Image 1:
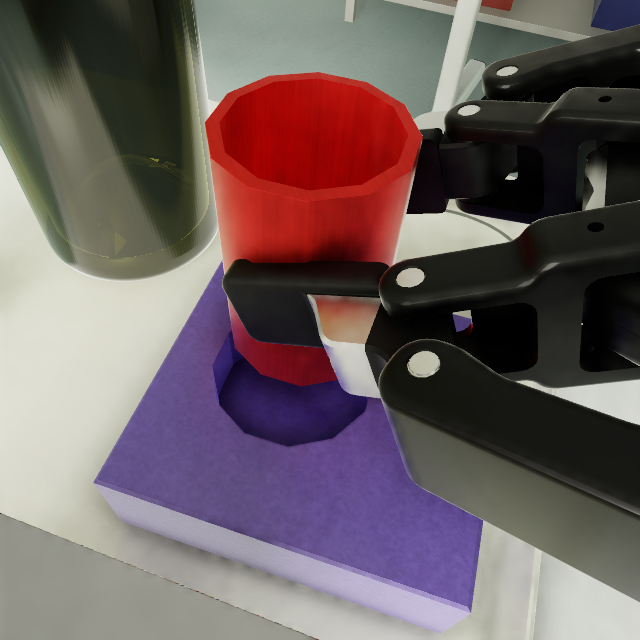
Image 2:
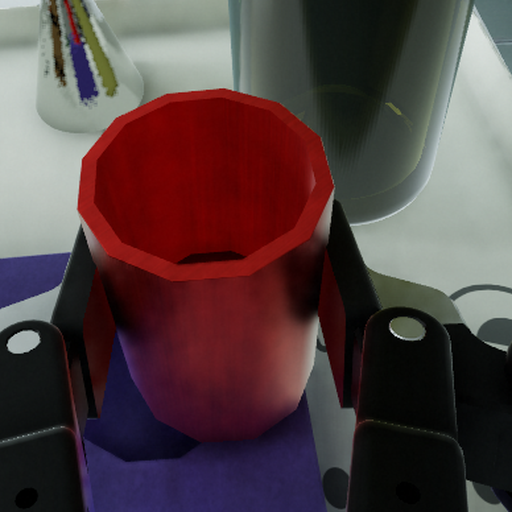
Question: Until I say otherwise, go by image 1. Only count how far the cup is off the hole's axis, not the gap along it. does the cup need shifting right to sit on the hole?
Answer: no
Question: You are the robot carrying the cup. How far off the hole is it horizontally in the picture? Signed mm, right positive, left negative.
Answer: +2.9 mm
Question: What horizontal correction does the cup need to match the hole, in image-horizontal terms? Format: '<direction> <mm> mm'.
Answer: left 2.9 mm
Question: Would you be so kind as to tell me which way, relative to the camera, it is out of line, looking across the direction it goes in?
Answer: Away from the camera
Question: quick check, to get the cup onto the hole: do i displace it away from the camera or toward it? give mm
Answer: toward the camera, 17.0 mm
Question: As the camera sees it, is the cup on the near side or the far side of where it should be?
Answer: the far side
